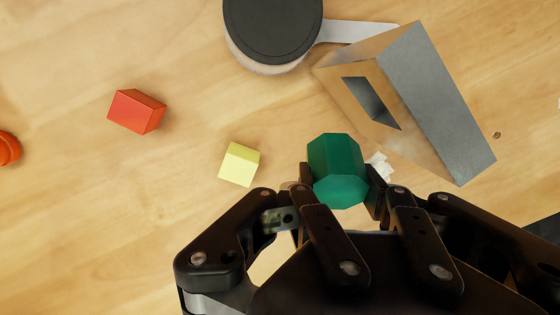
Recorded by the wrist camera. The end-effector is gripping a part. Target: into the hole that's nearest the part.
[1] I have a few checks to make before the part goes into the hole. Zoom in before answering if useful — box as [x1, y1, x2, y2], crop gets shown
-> [280, 30, 500, 250]
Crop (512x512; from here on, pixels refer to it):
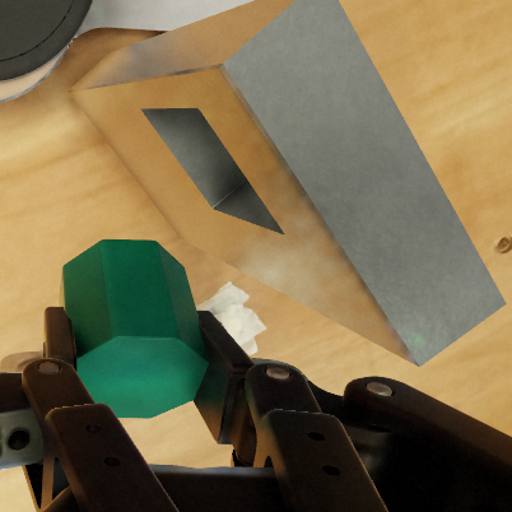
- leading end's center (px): (182, 298)
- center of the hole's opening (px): (206, 166)
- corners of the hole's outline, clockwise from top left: (140, 108), (198, 107), (285, 235), (212, 208)
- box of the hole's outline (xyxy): [140, 107, 285, 235]
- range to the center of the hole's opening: 17.2 cm
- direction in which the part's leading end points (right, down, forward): [0.69, -0.48, -0.54]
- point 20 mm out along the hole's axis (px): (150, 213)
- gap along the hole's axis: 29.4 mm
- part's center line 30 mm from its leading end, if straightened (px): (98, 366)
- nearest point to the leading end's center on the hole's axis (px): (124, 235)
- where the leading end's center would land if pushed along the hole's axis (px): (269, 228)

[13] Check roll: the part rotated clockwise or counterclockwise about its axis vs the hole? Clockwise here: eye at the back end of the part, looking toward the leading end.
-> clockwise

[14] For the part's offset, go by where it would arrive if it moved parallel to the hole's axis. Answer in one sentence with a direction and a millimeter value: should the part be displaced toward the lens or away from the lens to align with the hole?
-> It should be displaced 4.2 mm away from the lens.

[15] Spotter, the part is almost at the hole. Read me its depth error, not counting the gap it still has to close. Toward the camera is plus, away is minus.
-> +4.2 mm

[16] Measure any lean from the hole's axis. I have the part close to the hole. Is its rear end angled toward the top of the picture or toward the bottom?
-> Top

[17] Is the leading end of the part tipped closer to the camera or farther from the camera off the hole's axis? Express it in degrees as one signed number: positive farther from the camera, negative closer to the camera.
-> -24
